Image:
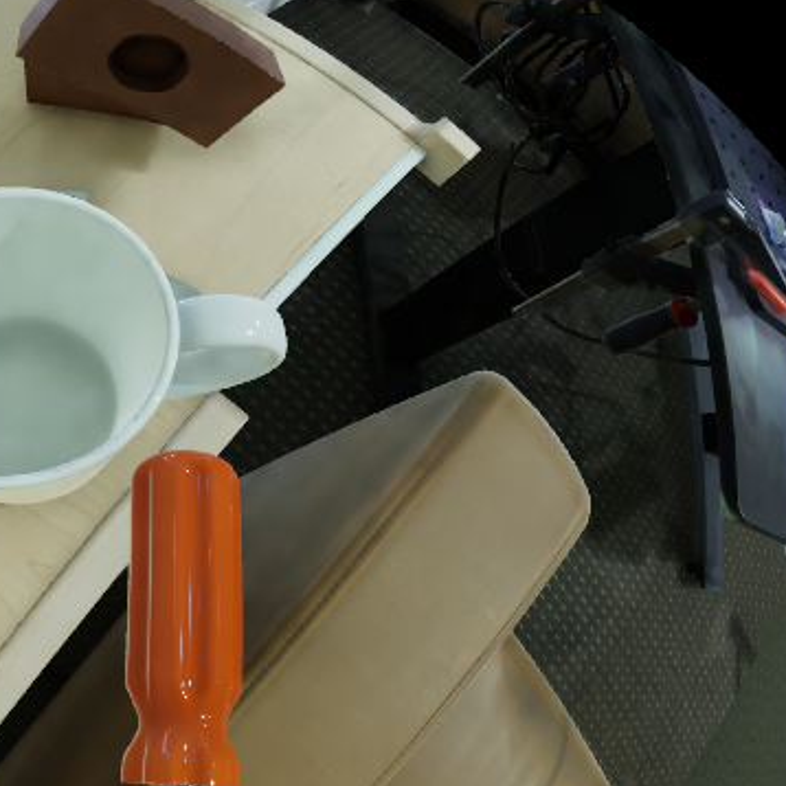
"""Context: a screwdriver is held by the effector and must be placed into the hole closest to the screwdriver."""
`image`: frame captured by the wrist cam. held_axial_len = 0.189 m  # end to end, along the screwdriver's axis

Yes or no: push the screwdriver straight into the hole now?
No. Shift the screwdriver 2.3 mm to the left and 9.1 mm nearer to the camera. Then guide it straight in.
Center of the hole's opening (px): (148, 64)
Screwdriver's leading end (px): (184, 467)
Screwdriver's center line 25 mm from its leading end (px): (185, 552)
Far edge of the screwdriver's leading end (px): (185, 487)
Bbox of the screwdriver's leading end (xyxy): [137, 445, 231, 487]
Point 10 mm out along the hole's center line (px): (149, 74)
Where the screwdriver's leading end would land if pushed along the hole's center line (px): (156, 80)
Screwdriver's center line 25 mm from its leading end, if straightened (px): (186, 552)
